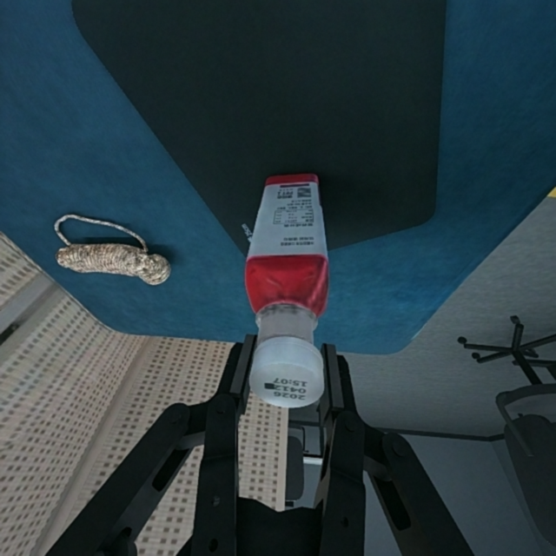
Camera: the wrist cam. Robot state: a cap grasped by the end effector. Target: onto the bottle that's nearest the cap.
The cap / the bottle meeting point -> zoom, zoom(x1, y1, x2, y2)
zoom(230, 320, 330, 420)
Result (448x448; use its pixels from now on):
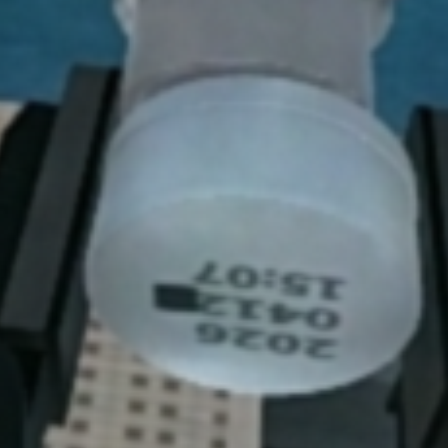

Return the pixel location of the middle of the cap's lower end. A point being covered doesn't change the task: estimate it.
(258, 183)

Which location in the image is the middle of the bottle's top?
(245, 124)

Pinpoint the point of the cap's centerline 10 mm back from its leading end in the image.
(253, 253)

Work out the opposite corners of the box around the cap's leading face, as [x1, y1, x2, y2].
[105, 73, 415, 277]

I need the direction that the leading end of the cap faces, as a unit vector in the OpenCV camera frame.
[0.10, -0.53, 0.84]

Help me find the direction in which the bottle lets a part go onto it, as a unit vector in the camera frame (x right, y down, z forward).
[0.08, -0.73, 0.67]

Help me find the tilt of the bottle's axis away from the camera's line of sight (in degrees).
65

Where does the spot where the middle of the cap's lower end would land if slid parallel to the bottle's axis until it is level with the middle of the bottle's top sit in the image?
(260, 133)

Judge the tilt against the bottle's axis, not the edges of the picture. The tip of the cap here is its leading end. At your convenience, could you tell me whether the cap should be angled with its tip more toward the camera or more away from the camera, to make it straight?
Toward

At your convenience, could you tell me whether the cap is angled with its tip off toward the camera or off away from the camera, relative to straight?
Away

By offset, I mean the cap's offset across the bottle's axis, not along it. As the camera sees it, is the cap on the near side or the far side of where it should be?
the far side

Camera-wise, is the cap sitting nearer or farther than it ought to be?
farther
